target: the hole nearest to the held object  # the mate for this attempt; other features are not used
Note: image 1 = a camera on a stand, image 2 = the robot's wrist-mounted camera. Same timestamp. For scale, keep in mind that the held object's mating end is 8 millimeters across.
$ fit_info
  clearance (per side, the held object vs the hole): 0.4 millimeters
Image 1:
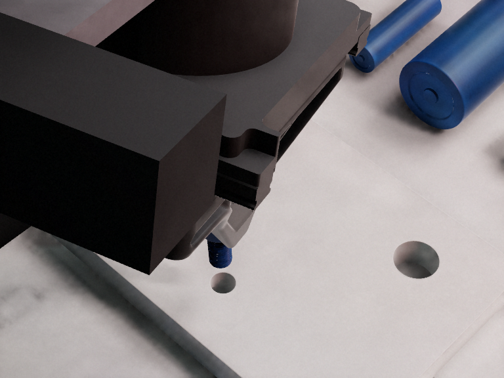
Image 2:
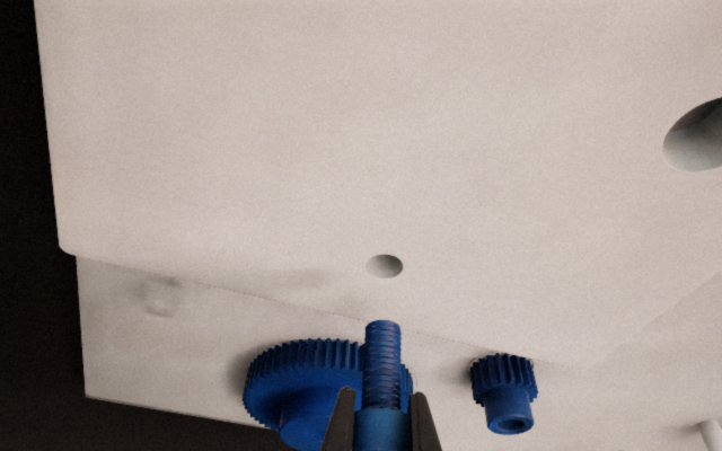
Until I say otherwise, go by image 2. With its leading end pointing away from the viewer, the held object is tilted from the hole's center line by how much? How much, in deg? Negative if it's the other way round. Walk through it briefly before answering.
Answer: If it were straight, the held object would be seen about 56° from end-on
It's seen about 61° from end-on
Its tail end leans 61 - 56 = 5° away from the viewer, so its leading end points toward the viewer
Answer: -5

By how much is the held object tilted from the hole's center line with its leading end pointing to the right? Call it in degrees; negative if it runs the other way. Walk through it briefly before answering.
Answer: Leading end at (383, 329)
20 mm back along its center line: (380, 418)
If it were straight, that would be at (382, 415)
The difference has a component of 2.0 px to the left
At about 5.09 px/mm, that's 2.0 / 5.09 = 0.4 mm
Its tail end leans asin(0.4 / 20) = 1° that way, so its leading end points to the right
Answer: 1

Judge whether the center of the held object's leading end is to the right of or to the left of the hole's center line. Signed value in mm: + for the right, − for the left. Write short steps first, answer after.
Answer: Leading end at (383, 329), hole at (384, 267)
Gap along the axis ≈ 16.5 mm
Pushed straight in, it lands at (383, 272)
Its miss has a component of 0.4 px to the left
Scale that way ≈ 4.1 px/mm
Offset = 0.4 / 4.1 = 0.1 mm
Answer: -0.1

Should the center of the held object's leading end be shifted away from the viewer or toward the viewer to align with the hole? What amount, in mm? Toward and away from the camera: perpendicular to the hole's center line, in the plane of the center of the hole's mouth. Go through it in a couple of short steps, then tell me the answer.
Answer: Image 2: leading end at (383, 329), hole at (384, 267)
Image 1: leading end at (220, 259), hole at (222, 282)
Let g be the gap along the axis, d the offset away from image 2's camera, and s the offset to the right in image 2
s ≈ -0.1 mm
In image 2 it looks 13.7 mm out along the axis: 0.76 g + 0.65 d = 13.7
In image 1 it looks 8.0 mm out along the axis: 0.57 g - 0.76 d - 0.32 s = 8.0
Solving: g = 16.4 mm, d = 1.8 mm
Answer: Toward, 1.8 mm
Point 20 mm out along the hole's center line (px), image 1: (223, 249)
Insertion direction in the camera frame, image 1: [-0.02, 0.63, 0.77]
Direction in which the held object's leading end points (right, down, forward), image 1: [0.02, 0.58, 0.81]
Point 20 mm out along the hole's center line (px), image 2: (383, 338)
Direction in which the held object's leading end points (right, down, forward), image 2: [0.05, -0.76, 0.65]
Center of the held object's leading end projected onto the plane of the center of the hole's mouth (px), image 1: (220, 286)
